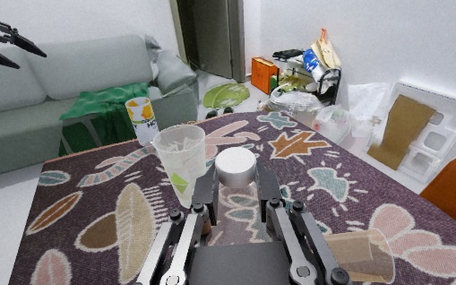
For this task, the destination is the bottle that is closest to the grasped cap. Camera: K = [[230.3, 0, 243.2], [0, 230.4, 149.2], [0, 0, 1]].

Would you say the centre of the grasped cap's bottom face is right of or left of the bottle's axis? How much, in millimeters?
right, 0.4 mm
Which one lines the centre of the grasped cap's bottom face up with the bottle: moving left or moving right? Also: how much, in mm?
left, 0.4 mm
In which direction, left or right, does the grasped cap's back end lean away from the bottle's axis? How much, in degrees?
0°
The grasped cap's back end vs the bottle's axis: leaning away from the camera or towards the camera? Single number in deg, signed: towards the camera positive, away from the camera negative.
4
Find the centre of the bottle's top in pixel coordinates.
[237, 189]
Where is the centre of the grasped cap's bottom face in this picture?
[236, 173]
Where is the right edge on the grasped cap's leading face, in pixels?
[256, 171]
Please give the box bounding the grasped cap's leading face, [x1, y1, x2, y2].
[217, 159, 256, 188]
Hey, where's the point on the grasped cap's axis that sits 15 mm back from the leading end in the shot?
[235, 159]
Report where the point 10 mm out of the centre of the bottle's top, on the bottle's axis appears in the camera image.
[236, 181]
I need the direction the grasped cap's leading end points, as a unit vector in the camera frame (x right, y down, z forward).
[0.04, 0.76, 0.65]
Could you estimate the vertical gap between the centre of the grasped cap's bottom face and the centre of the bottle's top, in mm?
19.5 mm
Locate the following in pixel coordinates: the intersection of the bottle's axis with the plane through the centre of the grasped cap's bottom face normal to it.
[236, 172]
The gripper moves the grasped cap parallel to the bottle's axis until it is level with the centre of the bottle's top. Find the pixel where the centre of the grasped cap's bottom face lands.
[237, 189]
